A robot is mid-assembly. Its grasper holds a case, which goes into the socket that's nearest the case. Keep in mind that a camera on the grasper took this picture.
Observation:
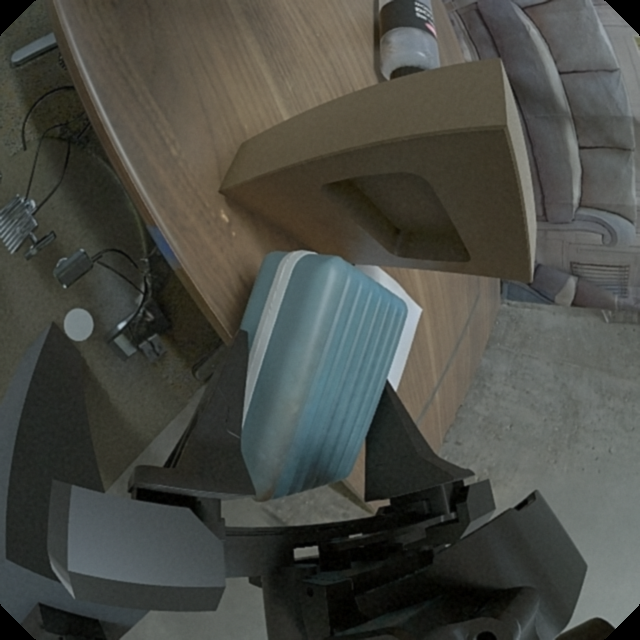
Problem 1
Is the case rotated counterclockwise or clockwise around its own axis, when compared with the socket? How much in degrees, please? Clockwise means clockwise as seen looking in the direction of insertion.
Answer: Clockwise, 1°
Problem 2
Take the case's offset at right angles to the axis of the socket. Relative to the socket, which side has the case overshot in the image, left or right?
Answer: Left
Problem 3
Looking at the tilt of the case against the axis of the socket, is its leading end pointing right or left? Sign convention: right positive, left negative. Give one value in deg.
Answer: 1
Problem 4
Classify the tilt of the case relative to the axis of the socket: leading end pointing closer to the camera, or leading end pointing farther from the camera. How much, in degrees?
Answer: Closer, 2°
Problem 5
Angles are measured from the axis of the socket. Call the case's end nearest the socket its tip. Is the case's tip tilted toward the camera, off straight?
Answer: Yes.
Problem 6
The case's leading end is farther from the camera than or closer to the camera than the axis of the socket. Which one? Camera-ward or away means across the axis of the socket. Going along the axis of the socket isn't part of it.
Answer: Farther
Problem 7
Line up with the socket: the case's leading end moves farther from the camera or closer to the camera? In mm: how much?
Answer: Closer, 19 mm
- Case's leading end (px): (345, 273)
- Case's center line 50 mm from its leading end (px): (314, 368)
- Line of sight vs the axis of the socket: 64°
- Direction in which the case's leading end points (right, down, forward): [0.31, -0.95, 0.03]
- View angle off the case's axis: 78°
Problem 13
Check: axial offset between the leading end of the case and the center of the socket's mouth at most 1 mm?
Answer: No
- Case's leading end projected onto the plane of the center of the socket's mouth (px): (358, 229)
